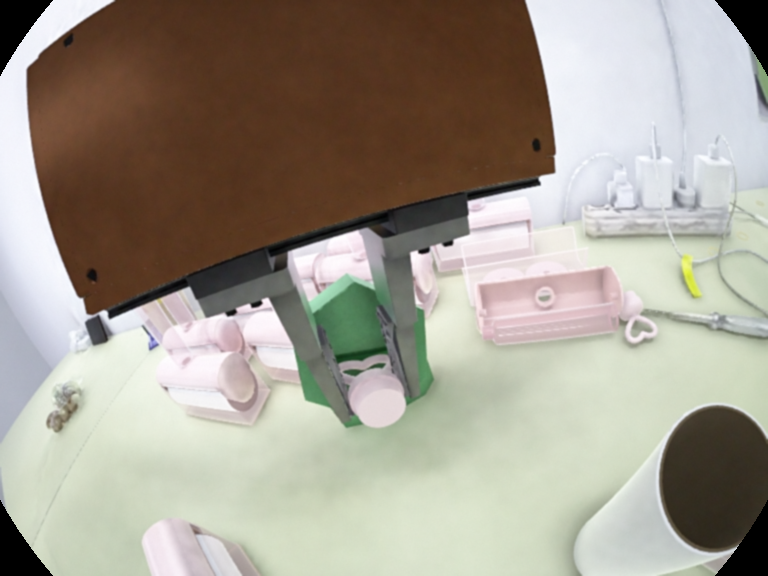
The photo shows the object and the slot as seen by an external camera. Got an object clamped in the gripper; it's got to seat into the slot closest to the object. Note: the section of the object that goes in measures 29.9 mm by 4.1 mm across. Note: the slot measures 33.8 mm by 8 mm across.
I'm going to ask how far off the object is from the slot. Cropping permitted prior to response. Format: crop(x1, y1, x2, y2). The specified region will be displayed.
crop(280, 300, 430, 450)
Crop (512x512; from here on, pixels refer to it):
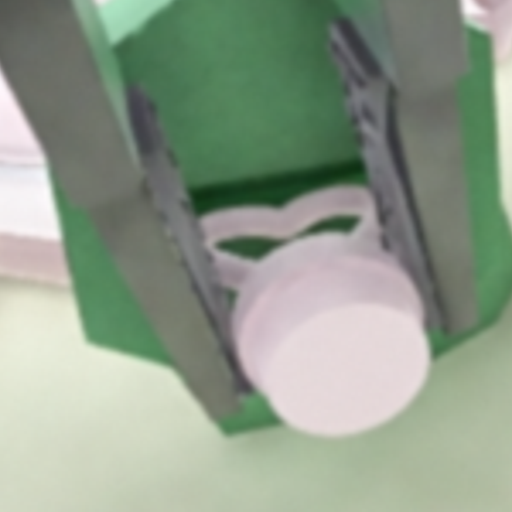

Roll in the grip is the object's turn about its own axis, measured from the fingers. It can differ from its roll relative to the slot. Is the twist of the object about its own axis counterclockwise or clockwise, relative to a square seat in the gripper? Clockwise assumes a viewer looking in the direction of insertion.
Clockwise

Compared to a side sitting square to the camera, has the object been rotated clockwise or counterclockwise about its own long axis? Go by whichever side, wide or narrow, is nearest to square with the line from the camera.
Clockwise

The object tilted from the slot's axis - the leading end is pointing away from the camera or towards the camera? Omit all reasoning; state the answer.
Towards

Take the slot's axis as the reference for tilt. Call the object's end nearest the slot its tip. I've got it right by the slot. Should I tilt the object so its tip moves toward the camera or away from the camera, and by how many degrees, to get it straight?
Tip away from the camera, 5.3°

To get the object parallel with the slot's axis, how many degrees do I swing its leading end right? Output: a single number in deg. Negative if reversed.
0.3

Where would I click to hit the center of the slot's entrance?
[286, 197]

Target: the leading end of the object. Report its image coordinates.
[276, 206]

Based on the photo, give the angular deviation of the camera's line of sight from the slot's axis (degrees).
25.4 degrees

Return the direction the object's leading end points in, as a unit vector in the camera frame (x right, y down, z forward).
[-0.27, -0.26, 0.93]

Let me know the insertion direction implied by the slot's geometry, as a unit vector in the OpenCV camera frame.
[-0.23, -0.18, 0.96]

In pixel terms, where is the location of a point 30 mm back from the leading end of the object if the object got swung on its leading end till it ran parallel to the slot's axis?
[319, 308]

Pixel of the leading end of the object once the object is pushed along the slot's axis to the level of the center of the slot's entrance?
[275, 204]
